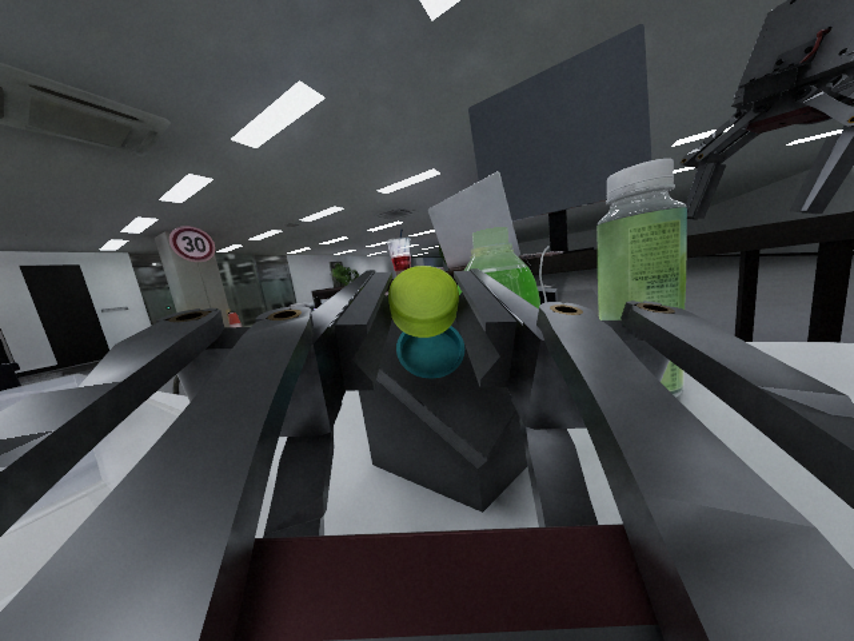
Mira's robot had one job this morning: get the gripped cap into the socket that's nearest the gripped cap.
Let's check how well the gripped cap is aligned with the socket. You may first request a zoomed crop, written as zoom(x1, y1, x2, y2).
zoom(330, 260, 510, 440)
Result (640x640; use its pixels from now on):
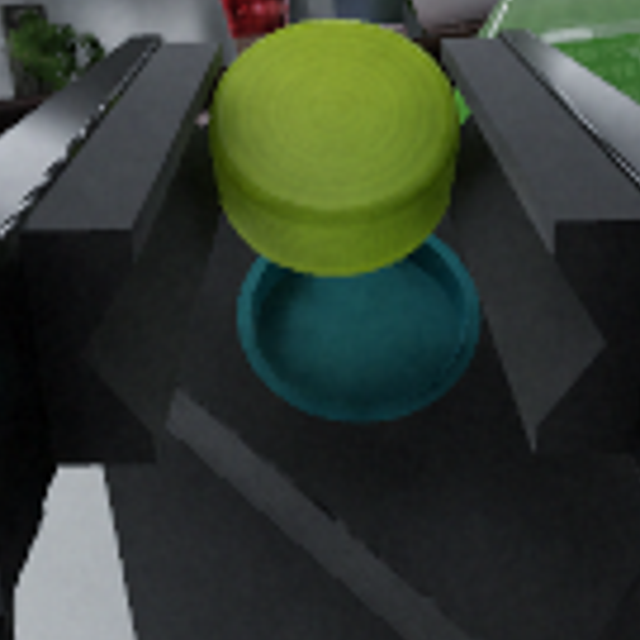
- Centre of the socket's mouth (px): (358, 308)
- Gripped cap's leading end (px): (335, 169)
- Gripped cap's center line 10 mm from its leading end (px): (334, 124)
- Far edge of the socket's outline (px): (359, 222)
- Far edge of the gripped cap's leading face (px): (337, 75)
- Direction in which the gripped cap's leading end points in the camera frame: [0.00, 0.50, 0.87]
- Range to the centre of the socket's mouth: 14.0 cm
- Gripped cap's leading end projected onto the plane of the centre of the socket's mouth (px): (335, 299)
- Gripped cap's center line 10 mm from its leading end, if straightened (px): (335, 115)
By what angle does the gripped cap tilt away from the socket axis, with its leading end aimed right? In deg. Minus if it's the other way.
0
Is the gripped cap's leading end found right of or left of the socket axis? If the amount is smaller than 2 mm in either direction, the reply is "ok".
Left
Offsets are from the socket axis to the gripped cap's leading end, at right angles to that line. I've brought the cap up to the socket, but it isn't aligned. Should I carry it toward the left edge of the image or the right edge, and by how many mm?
The right edge, 3.7 mm
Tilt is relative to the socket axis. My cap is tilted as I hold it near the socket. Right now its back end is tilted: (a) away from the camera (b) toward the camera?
b
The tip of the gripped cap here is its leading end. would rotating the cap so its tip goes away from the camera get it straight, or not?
no
